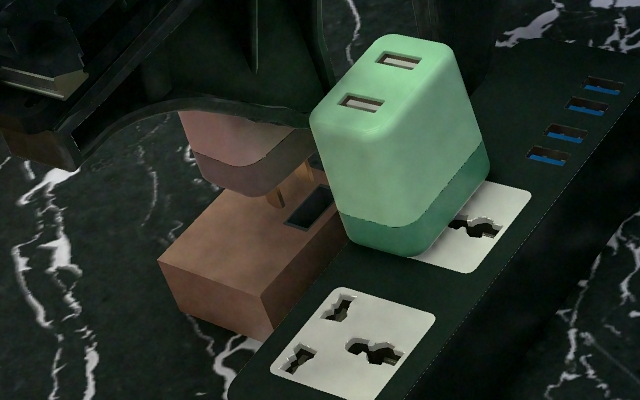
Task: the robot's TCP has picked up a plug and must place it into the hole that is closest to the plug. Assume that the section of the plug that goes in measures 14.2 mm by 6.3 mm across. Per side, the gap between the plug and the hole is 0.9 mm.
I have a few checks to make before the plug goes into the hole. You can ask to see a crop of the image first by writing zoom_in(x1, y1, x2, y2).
zoom_in(220, 120, 370, 270)
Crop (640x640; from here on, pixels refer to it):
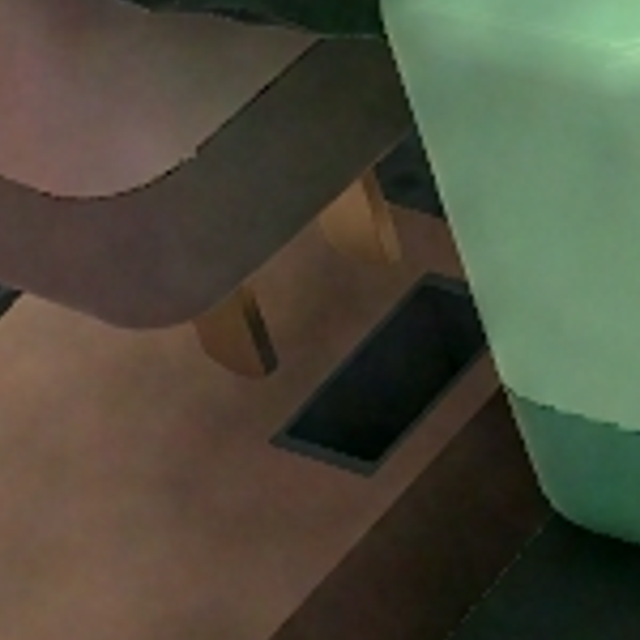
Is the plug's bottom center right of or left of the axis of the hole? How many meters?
Left, 0.0044 m
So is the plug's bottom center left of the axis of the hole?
Yes
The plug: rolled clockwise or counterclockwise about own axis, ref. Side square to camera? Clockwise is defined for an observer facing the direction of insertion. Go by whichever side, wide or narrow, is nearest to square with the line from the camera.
Counterclockwise
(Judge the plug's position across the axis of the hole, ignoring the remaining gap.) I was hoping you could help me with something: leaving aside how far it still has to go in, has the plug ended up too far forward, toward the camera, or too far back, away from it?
back
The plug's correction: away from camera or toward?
Toward the camera.
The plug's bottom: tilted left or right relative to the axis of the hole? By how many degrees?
Left, 1°
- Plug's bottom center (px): [307, 313]
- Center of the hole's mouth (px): [399, 372]
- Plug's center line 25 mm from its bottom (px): [204, 29]
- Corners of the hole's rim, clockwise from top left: [424, 283], [514, 311], [374, 464], [283, 434]
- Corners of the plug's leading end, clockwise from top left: [206, 363], [343, 239], [408, 263], [271, 389]
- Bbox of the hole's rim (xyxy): [283, 283, 514, 464]
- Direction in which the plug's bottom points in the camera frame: [0.27, 0.75, 0.60]
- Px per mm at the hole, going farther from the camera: 9.3
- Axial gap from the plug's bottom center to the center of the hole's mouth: 0.0030 m
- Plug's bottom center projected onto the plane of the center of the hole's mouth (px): [319, 345]
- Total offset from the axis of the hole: 0.0073 m
